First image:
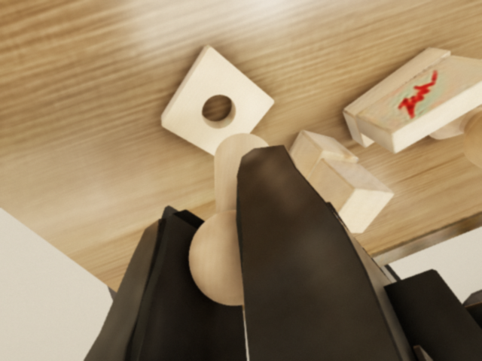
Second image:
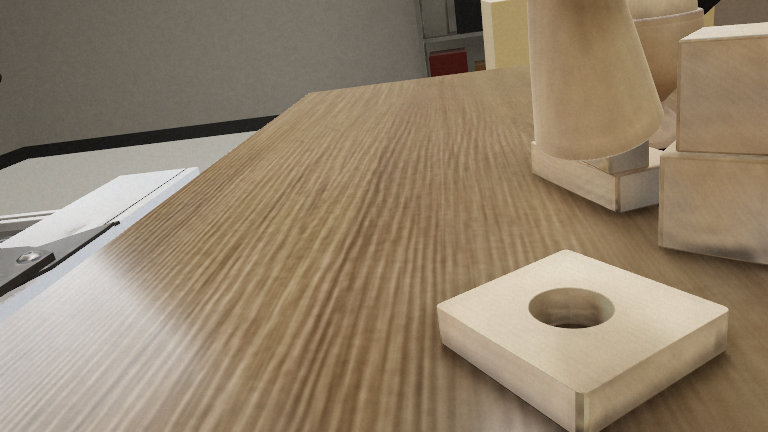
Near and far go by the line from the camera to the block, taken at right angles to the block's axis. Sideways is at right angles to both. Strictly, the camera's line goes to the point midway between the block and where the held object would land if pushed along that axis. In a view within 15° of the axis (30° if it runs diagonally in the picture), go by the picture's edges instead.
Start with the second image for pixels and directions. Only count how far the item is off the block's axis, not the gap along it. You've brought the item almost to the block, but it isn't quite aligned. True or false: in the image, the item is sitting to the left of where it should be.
False

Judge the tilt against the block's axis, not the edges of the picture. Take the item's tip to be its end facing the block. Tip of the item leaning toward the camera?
No

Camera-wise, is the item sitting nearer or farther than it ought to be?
farther

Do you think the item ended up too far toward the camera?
No

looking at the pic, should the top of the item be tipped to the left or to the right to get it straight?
right

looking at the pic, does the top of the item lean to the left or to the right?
left
